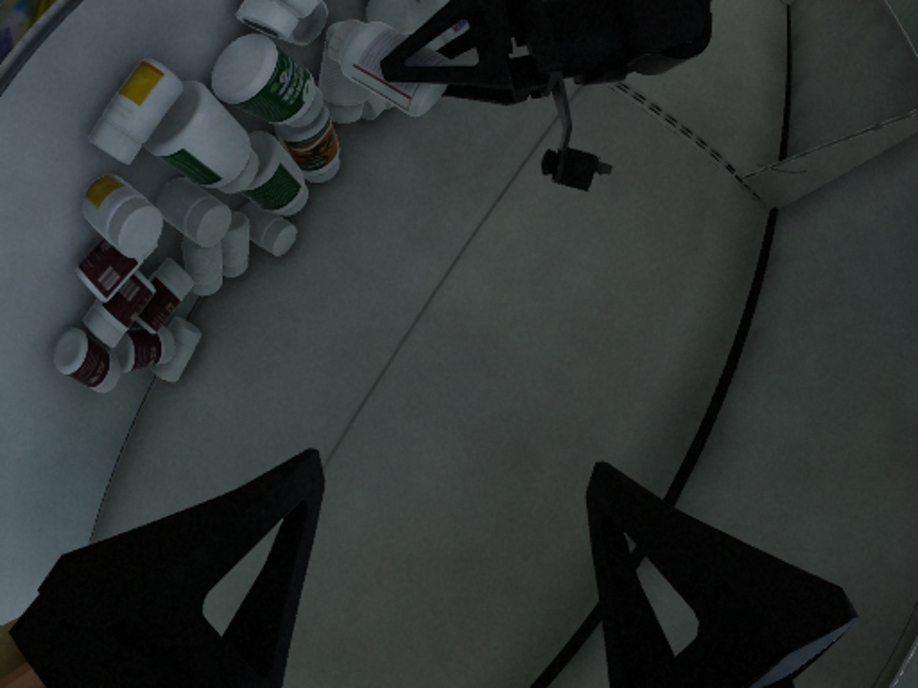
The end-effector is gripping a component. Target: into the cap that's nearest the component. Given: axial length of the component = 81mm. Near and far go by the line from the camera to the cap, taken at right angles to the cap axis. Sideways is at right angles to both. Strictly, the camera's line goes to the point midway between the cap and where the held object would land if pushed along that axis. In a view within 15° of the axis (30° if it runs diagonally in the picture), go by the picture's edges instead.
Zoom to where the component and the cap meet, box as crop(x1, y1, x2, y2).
crop(240, 0, 500, 260)
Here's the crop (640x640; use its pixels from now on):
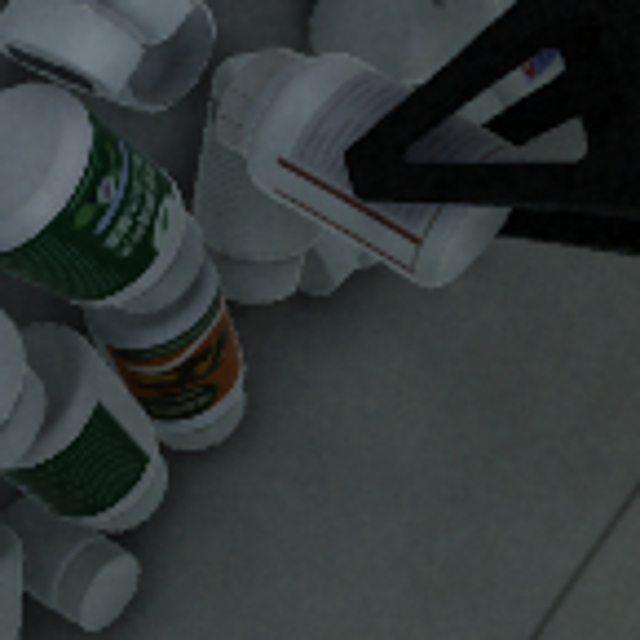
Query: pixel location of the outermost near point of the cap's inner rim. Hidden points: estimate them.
(134, 43)
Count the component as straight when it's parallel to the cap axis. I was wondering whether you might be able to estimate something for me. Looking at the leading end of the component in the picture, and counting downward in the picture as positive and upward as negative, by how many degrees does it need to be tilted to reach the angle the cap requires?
+7°
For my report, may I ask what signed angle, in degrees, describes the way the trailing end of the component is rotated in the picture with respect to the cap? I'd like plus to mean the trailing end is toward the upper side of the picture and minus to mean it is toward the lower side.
-7°
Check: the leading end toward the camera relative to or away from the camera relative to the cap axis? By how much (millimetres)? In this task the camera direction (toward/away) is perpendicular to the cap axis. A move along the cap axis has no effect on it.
2.3 mm away
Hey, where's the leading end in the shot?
(255, 96)
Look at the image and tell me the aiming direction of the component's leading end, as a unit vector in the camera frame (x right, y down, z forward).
[-0.81, -0.57, -0.16]
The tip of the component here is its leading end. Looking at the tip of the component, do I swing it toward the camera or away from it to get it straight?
Away
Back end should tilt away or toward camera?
toward
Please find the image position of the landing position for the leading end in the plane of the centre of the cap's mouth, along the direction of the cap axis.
(169, 68)
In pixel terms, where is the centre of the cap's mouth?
(170, 54)
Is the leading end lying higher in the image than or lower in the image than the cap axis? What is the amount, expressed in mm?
4.3 mm lower
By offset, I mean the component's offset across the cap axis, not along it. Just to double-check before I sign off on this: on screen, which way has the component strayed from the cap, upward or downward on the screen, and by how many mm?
Downward, 4.3 mm
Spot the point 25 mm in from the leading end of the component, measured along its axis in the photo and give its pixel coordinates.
(321, 131)
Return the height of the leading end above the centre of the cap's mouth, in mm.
34.9
